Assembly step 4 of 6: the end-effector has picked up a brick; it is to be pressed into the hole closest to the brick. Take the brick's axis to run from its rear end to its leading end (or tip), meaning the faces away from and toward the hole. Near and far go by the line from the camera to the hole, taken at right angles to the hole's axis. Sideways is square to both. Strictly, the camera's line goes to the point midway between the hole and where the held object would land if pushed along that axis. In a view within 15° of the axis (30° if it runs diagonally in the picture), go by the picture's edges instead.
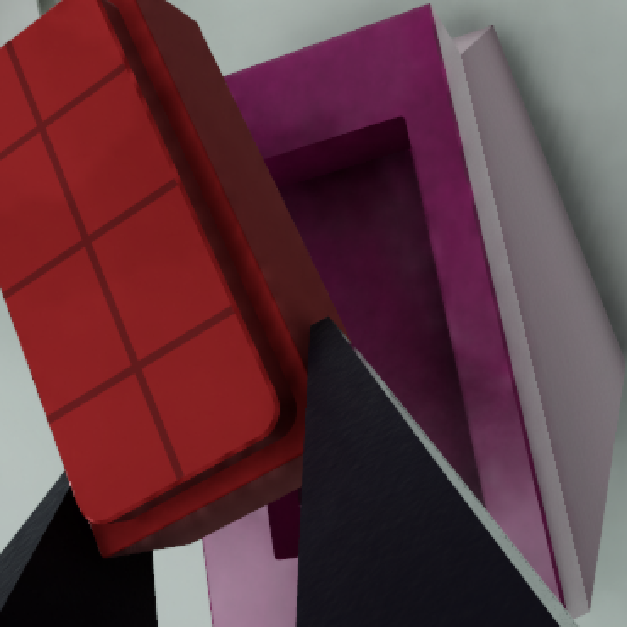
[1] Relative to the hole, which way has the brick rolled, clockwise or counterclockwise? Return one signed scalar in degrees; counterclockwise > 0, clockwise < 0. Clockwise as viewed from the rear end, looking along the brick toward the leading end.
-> 15
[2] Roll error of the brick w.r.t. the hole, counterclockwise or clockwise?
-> counterclockwise
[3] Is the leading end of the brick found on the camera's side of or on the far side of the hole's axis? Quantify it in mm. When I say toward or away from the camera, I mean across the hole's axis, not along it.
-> far side, 8.5 mm
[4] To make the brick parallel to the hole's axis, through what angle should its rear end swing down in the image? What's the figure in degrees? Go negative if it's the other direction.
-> -5
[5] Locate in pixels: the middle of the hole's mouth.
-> (341, 331)
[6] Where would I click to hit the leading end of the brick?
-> (191, 271)
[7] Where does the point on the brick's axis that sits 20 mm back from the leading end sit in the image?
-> (107, 246)
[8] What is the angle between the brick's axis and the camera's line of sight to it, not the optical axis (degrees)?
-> 31°
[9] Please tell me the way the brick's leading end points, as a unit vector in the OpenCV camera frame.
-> [0.46, 0.16, 0.87]
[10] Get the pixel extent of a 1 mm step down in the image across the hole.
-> 6.3
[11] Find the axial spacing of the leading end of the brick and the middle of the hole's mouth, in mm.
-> 35.4 mm
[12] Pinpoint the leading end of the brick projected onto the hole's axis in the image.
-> (248, 283)
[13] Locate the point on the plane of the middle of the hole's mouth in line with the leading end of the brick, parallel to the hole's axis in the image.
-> (292, 320)
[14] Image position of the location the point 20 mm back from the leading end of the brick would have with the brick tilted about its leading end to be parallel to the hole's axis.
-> (111, 232)
